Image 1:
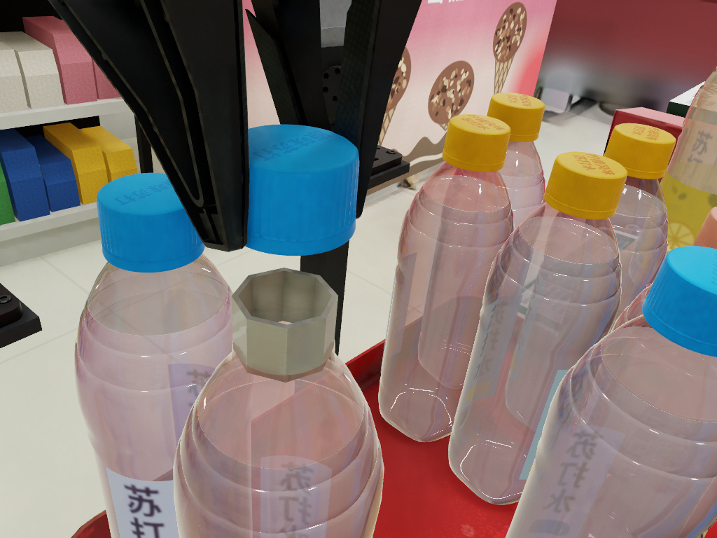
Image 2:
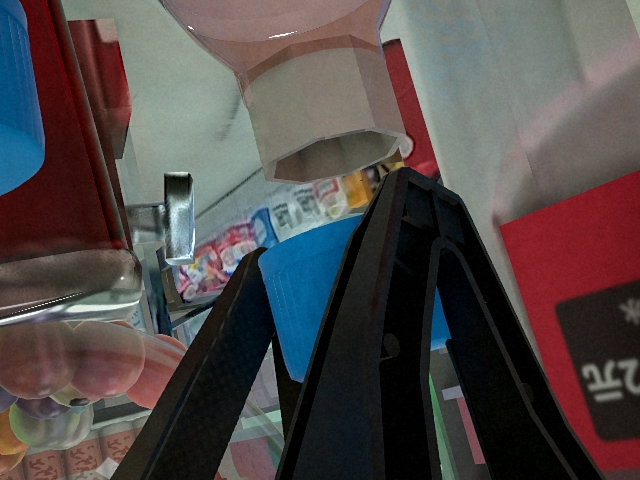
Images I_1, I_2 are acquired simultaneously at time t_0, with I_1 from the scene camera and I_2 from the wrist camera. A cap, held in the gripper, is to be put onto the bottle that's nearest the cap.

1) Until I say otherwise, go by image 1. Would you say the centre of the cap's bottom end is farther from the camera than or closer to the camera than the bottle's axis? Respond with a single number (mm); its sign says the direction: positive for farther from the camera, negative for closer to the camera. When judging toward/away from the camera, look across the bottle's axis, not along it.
+7.7
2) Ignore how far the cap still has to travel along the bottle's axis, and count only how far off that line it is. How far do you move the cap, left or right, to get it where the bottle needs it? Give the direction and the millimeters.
0.6 mm left
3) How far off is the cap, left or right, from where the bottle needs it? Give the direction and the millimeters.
0.6 mm right
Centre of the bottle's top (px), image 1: (285, 295)
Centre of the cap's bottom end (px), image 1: (290, 222)
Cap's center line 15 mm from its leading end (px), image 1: (292, 163)
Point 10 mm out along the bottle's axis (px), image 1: (286, 260)
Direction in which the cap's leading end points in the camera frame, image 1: [-0.09, 0.85, 0.52]
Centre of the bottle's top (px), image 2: (334, 158)
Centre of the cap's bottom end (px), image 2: (354, 238)
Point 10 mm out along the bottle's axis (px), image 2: (349, 212)
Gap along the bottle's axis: 16.0 mm
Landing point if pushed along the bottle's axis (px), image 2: (329, 144)
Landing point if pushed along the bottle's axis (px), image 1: (288, 278)
